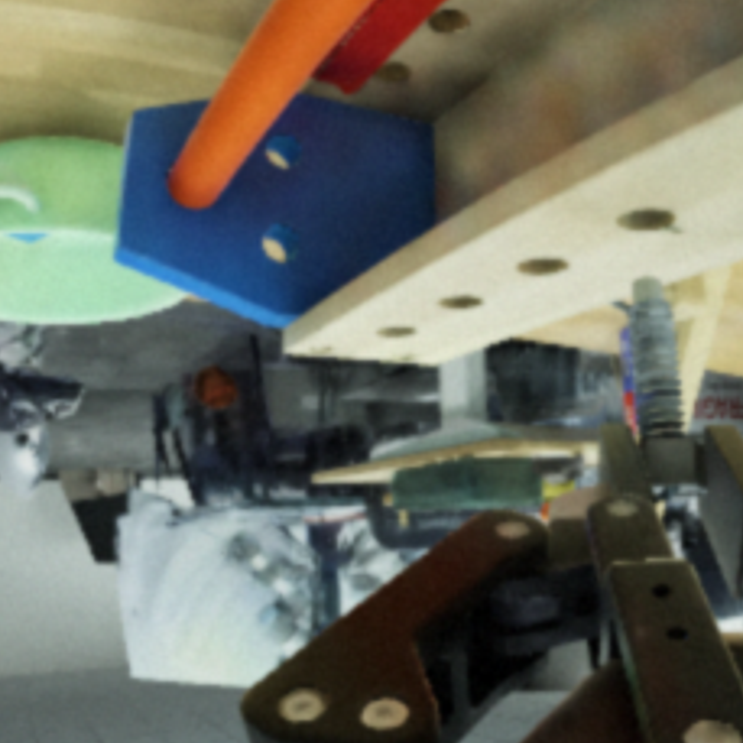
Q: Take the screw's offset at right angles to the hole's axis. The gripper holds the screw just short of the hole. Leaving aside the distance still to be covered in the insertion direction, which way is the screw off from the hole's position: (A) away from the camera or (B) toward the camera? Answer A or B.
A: A
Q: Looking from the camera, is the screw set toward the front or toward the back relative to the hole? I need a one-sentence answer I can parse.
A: It is set toward the back.
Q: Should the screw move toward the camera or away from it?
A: toward
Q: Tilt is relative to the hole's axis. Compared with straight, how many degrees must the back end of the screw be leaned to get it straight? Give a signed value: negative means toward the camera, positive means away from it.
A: +10°
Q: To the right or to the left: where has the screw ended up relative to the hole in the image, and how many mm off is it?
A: To the left, 1 mm
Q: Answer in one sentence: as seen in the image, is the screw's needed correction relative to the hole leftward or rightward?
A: Its needed correction is rightward.
